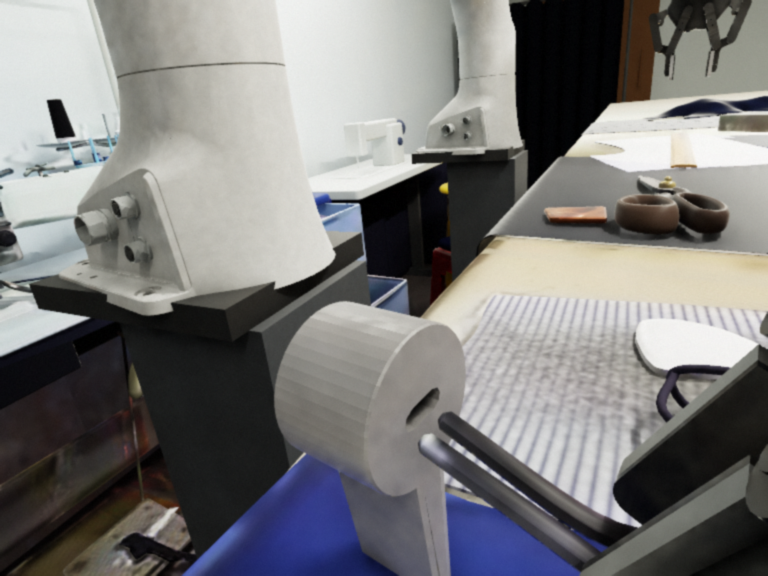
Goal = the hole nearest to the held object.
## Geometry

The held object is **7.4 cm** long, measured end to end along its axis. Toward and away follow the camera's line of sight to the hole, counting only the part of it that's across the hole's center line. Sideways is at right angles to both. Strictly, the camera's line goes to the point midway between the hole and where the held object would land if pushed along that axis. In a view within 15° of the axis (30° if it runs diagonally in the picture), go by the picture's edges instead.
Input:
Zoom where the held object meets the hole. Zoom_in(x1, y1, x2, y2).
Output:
zoom_in(320, 196, 700, 576)
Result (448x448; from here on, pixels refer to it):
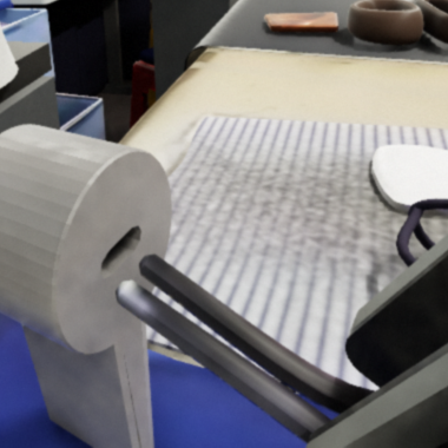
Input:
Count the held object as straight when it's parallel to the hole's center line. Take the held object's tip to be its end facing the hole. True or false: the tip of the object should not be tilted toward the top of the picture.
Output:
True
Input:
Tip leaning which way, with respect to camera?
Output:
Toward the camera.
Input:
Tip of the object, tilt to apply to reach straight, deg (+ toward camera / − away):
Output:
-14°
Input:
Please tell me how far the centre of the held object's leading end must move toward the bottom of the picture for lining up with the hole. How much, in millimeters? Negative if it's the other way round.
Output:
-3
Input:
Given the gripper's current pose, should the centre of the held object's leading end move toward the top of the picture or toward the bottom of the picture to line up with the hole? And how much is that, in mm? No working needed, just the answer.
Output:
Up, 3 mm
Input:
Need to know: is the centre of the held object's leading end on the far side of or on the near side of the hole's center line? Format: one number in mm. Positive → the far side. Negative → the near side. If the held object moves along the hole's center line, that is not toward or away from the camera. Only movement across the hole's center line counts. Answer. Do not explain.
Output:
-3
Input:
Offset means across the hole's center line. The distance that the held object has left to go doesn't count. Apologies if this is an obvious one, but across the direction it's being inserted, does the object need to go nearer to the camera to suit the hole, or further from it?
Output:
further
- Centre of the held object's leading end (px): (130, 272)
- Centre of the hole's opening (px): (121, 251)
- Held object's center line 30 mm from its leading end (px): (297, 397)
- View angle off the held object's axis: 77°
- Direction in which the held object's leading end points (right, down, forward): [-0.76, -0.47, 0.45]
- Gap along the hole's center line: 5 mm
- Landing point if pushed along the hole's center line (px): (108, 263)
